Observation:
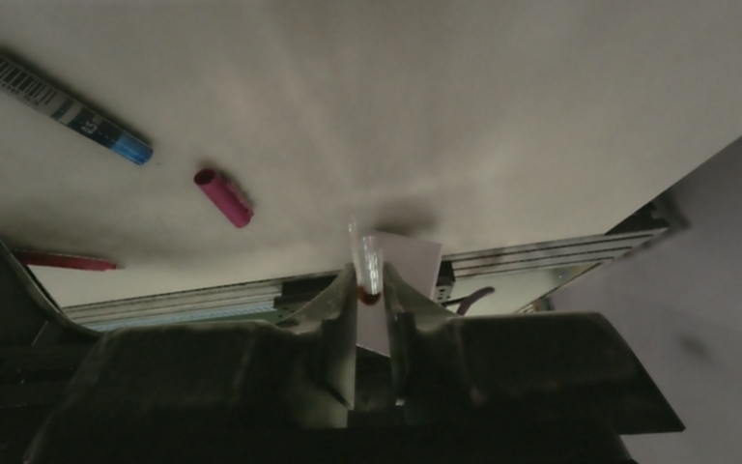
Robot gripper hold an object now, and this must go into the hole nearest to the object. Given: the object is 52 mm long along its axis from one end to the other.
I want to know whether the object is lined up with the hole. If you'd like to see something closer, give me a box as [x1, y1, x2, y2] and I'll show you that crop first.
[300, 230, 430, 360]
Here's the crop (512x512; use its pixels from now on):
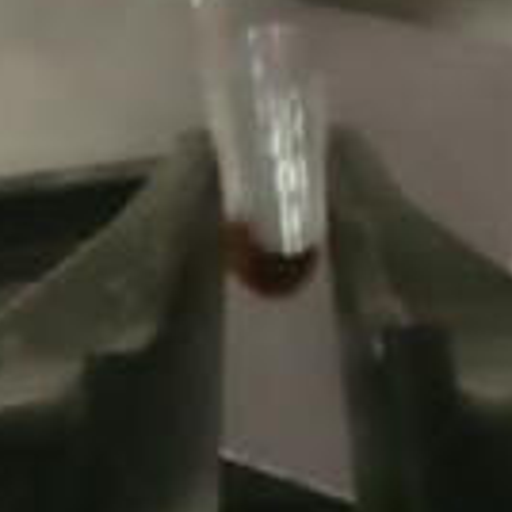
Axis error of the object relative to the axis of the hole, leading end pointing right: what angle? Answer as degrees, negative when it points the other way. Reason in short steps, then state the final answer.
Leading end at (277, 214)
30 mm back along its center line: (264, 86)
If it were straight, that would be at (221, 148)
The difference has a component of 38.9 px right
At about 7.95 px/mm, that's 38.9 / 7.95 = 4.9 mm
Its rear end leans asin(4.9 / 30) = 9° that way, so its leading end points left
Answer: -9
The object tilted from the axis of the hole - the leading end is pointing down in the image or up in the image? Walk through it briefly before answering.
Leading end at (277, 214)
30 mm back along its center line: (264, 86)
If it were straight, that would be at (221, 148)
The difference has a component of 63.2 px up in the image
At about 7.68 px/mm, that's 63.2 / 7.68 = 8.2 mm
Its rear end leans asin(8.2 / 30) = 16° that way, so its leading end points down in the image
Answer: Down
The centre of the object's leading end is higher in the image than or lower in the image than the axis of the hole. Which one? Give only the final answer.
Lower
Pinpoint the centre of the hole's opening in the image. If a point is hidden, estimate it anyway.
(266, 254)
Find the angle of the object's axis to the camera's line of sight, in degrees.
32°
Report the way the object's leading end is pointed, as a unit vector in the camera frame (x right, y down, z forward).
[0.05, 0.68, 0.73]
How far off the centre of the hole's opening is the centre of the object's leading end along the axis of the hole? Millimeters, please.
31.7 mm
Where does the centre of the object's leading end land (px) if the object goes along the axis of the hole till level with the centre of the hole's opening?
(317, 263)
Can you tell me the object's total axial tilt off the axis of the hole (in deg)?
19°
